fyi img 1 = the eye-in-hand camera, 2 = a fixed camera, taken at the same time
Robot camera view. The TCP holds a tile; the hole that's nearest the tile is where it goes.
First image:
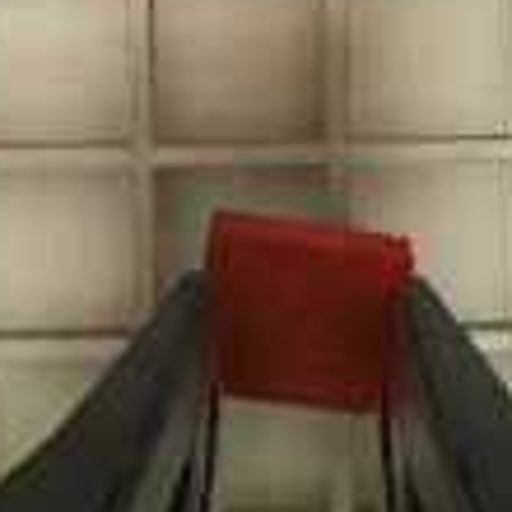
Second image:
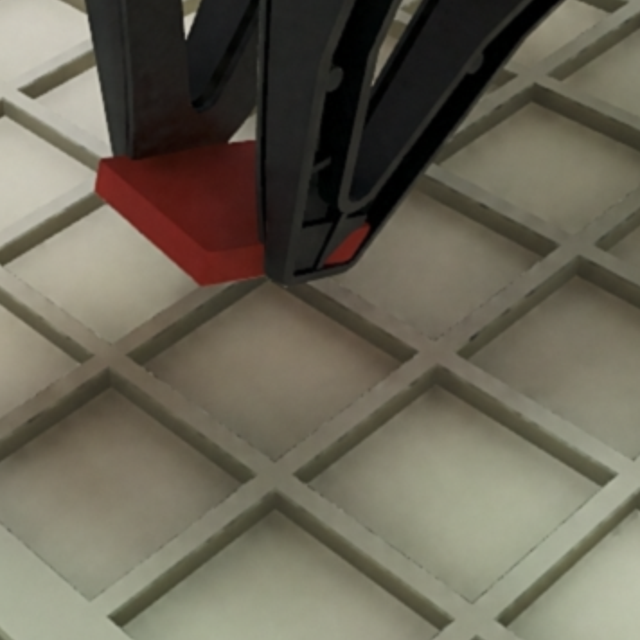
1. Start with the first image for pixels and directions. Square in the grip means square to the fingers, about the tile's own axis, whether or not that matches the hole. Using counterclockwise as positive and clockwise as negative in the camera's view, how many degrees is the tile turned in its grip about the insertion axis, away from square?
-9.8°
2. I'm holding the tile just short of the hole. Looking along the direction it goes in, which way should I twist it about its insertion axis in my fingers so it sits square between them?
Counterclockwise
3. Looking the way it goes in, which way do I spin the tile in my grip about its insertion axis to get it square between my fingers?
Counterclockwise
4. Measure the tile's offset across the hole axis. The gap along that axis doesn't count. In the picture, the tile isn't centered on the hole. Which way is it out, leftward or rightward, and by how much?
Rightward, 8.4 mm
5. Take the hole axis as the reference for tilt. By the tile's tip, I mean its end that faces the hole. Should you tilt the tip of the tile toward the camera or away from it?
away
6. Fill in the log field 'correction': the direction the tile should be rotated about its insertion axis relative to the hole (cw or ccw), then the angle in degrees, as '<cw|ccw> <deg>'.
ccw 10.7
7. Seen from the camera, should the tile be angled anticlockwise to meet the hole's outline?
Yes
